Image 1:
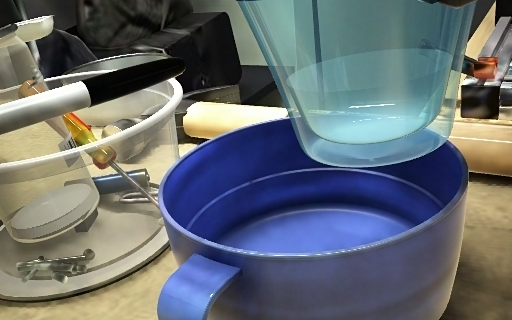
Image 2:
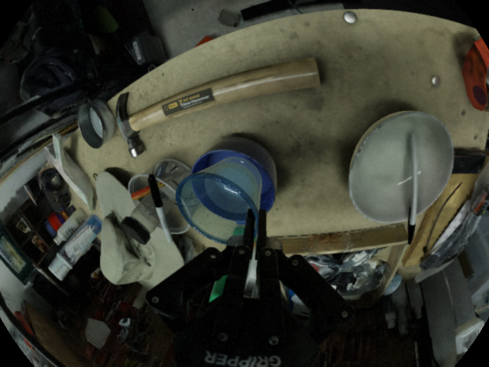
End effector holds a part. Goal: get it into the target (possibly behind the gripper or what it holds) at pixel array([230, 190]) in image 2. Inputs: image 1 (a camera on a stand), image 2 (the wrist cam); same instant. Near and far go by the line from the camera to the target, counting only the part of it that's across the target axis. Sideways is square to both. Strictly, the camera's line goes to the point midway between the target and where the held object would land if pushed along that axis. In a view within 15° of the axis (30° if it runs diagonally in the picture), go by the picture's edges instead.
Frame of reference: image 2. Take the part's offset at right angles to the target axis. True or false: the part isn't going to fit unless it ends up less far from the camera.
False
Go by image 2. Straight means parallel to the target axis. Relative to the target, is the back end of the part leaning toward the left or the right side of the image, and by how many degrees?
Toward the left side, 5 degrees
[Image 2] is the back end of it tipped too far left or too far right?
left
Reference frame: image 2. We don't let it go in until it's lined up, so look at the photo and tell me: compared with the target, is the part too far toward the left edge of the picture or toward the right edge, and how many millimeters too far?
Toward the right edge, 2.3 mm
